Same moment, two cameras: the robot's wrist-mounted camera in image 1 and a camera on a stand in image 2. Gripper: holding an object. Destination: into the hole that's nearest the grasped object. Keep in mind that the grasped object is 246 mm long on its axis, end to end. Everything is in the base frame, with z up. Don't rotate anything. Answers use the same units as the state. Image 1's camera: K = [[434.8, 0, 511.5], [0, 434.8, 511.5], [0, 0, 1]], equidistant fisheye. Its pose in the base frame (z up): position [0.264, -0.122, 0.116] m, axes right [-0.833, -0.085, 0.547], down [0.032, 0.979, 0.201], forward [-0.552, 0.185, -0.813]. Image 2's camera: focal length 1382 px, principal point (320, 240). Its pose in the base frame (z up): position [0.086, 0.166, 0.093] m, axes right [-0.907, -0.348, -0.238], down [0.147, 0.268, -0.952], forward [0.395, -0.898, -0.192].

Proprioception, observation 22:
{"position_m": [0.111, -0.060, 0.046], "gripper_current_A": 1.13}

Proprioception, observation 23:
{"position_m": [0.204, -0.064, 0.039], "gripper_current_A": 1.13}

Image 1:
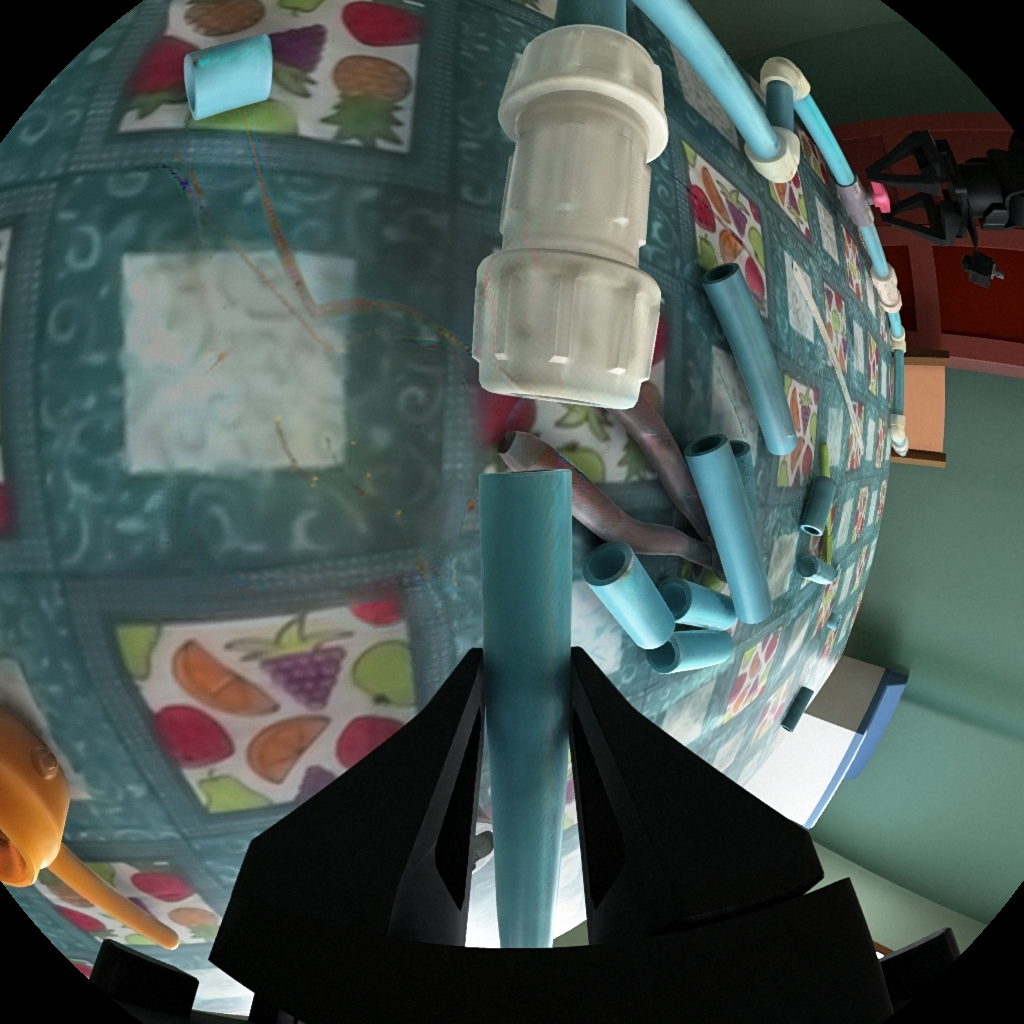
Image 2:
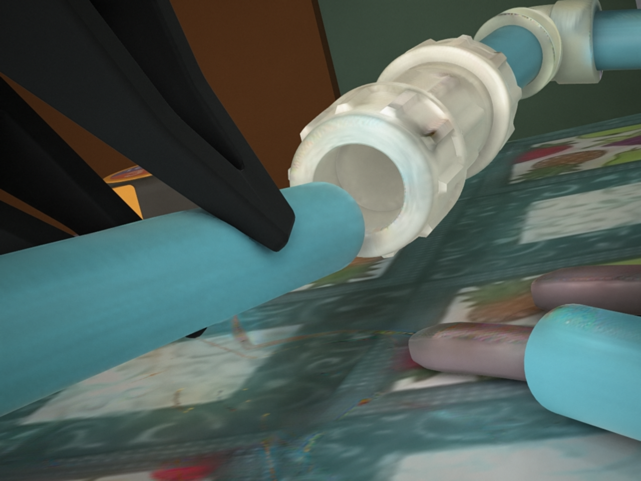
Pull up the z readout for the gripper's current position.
0.039
